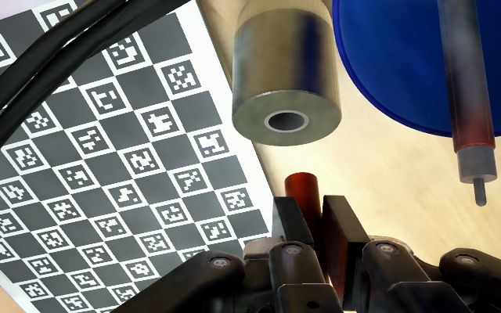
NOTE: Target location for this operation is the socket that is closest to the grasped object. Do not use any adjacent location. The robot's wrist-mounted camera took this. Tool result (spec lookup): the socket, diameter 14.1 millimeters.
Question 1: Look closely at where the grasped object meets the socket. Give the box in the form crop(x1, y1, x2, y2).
crop(170, 90, 360, 280)
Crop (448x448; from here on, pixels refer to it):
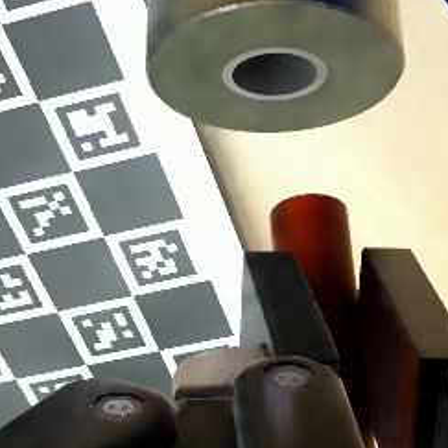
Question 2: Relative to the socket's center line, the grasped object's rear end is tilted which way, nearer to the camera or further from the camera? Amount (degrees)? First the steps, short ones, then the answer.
If it were straight, the grasped object would be seen about 67° from end-on
It's seen about 63° from end-on
Its rear end leans 67 - 63 = 4° nearer to the camera, so its leading end points further from the camera
=> 4 deg nearer
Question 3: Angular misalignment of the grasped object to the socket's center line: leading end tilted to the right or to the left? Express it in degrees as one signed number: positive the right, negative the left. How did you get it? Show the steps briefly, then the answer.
Leading end at [308, 210]
10 mm back along its center line: [313, 268]
If it were straight, that would be at [310, 270]
The difference has a component of 2.7 px to the right
At about 6.59 px/mm, that's 2.7 / 6.59 = 0.4 mm
Its rear end leans asin(0.4 / 10) = 2° that way, so its leading end points to the left
=> -2
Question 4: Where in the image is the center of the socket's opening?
[274, 74]
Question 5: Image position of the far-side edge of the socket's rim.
[276, 95]
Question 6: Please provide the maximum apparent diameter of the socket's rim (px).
85
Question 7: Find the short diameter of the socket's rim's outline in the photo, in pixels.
42
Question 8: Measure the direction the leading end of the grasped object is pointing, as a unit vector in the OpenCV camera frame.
[-0.03, -0.86, 0.50]
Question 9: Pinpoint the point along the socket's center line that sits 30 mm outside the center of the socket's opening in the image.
[280, 242]
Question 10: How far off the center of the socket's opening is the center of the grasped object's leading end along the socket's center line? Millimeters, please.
24.7 mm
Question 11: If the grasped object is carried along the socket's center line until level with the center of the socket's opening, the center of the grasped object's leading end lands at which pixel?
[301, 73]
